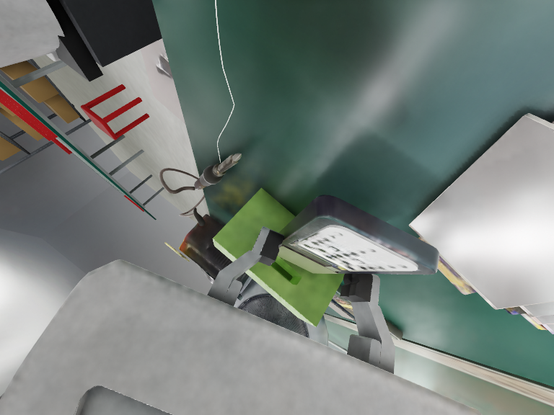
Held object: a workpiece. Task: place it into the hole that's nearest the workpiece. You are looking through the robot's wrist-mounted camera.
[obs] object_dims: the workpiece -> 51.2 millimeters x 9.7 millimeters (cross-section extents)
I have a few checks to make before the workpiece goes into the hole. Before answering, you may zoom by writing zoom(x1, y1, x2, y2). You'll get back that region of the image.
zoom(180, 130, 450, 400)
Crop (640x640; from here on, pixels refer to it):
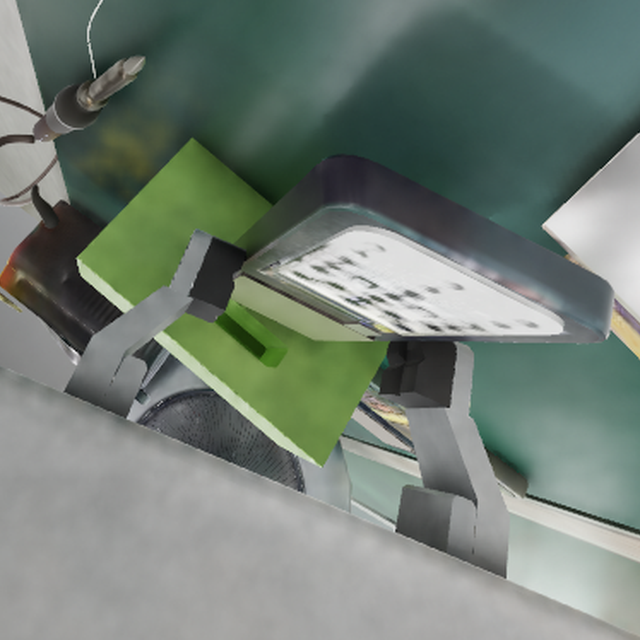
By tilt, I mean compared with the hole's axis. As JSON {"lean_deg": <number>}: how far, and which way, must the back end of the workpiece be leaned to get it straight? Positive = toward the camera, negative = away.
{"lean_deg": -3.8}
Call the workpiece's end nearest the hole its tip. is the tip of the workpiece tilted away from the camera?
yes
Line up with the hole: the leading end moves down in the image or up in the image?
Down
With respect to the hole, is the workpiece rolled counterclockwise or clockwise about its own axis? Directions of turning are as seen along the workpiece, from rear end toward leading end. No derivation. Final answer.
Counterclockwise
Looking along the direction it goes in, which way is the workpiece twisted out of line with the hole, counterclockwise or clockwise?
It's twisted 13.7° counterclockwise out of line.
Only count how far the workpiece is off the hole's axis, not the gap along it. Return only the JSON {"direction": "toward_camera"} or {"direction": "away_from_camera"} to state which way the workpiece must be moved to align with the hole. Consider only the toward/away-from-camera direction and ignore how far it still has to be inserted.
{"direction": "toward_camera"}
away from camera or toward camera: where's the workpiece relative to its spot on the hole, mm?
away from camera, 14 mm
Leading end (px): [262, 303]
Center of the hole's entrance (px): [230, 316]
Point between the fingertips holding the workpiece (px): [325, 288]
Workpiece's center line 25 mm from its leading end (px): [280, 298]
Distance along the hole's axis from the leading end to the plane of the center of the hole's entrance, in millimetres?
Can't tell exactly when looking along the axis: about 0 to 18 mm. A side view would settle it.
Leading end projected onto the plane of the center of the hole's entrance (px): [260, 303]
